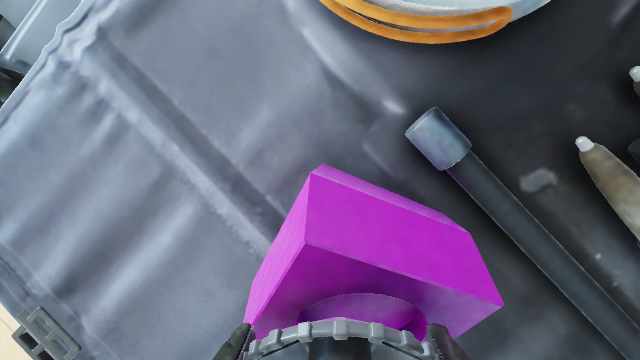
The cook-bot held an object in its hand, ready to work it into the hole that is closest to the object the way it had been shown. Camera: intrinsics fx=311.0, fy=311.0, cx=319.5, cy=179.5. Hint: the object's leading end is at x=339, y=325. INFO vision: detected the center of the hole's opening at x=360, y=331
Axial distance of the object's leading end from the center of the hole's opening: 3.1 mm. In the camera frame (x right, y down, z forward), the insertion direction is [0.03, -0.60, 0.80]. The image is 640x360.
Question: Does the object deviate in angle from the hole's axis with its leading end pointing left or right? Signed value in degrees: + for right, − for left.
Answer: 0.0

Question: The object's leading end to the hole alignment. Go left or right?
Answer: right

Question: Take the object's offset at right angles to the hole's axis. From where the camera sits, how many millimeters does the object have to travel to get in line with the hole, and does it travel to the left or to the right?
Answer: 7 mm, to the right

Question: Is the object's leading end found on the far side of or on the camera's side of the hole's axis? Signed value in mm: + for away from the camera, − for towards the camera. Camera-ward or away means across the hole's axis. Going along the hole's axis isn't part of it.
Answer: -10

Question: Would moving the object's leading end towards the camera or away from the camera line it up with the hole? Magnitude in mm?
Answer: away, 10 mm

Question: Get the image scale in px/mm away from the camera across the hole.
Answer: 1.5

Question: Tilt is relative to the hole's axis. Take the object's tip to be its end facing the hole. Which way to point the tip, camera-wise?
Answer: Away from the camera.

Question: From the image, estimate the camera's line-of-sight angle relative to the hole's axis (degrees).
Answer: 62.8°

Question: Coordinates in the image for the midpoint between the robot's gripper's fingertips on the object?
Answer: x=339, y=337

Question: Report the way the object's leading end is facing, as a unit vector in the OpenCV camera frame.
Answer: [0.03, -0.63, 0.78]

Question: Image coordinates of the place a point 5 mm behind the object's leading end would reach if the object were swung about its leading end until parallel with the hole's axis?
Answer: x=339, y=342

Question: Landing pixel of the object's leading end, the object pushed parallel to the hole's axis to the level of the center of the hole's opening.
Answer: x=339, y=316
